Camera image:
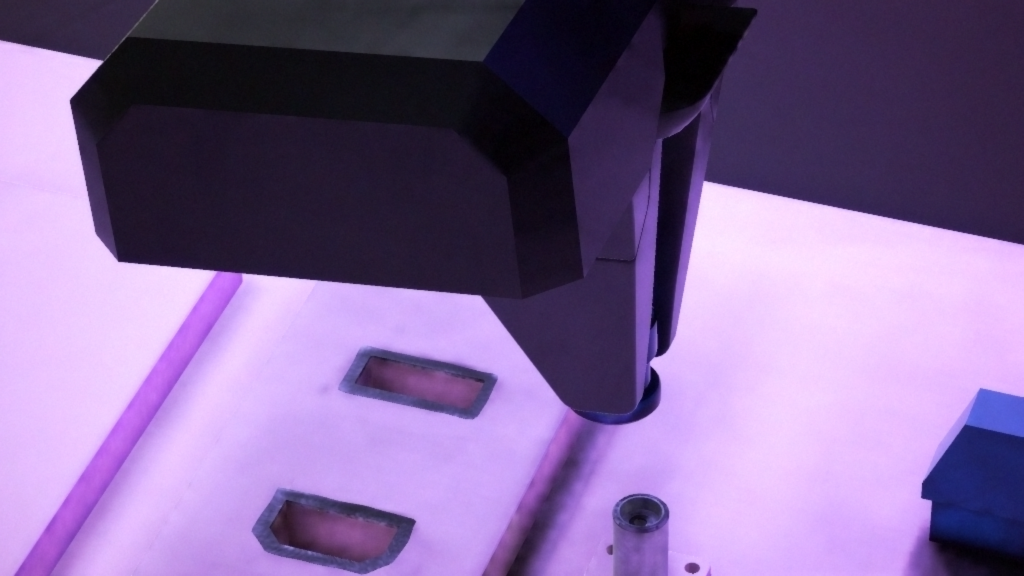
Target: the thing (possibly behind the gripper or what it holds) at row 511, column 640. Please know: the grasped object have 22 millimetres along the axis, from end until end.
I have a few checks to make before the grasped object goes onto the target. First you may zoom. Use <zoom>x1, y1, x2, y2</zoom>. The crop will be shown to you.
<zoom>500, 346, 730, 576</zoom>
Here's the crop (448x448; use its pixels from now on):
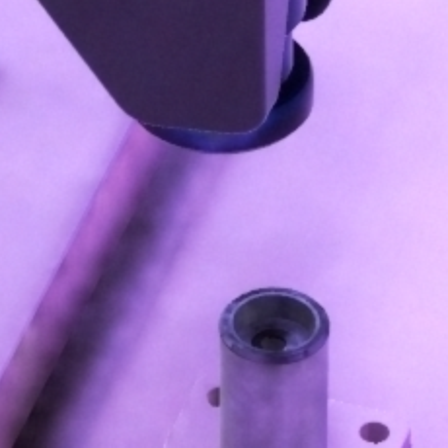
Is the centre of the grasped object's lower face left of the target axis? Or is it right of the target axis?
left
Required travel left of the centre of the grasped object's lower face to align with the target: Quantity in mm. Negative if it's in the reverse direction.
-4.0
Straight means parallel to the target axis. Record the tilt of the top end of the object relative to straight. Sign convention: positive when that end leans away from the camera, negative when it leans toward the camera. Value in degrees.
5°
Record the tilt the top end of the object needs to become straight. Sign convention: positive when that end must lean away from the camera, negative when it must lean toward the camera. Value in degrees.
-5°
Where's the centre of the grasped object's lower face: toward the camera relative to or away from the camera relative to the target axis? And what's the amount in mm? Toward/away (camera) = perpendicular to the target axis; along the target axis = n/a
6.4 mm away
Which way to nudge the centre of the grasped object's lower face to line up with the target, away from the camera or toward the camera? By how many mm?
6.4 mm toward
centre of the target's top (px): (274, 321)
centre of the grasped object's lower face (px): (222, 104)
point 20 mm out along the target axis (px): (276, 120)
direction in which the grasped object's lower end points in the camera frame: [0.03, 0.84, 0.55]
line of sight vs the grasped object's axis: 55°
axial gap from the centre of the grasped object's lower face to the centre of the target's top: 16.1 mm
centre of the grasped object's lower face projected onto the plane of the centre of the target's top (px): (221, 265)
